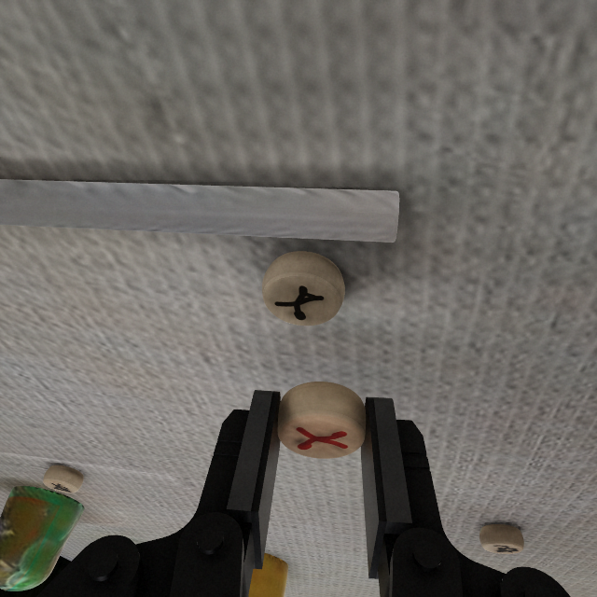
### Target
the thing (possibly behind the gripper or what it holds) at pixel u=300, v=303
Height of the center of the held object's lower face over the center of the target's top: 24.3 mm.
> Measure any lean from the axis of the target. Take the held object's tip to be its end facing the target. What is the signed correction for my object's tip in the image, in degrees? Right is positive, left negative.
3°

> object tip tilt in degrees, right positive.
-3

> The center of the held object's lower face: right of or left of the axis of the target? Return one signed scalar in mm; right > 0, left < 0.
+10.4

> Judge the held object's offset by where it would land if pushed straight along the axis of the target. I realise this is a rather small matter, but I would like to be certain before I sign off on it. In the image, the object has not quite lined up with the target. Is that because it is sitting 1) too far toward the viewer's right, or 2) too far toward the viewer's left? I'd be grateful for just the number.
1

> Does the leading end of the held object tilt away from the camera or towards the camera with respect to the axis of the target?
Away

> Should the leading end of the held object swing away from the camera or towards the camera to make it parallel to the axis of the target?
Towards

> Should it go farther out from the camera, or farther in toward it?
Farther in toward the camera, 13.8 mm.

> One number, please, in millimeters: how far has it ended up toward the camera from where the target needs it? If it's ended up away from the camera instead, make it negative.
-13.8 mm
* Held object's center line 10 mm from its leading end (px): [320, 435]
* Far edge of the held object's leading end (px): [318, 425]
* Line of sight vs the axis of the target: 49°
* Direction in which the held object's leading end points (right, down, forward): [0.07, -0.69, 0.72]
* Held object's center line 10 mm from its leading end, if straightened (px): [318, 436]
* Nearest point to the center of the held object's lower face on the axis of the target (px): [288, 372]
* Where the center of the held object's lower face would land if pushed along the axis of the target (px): [330, 336]
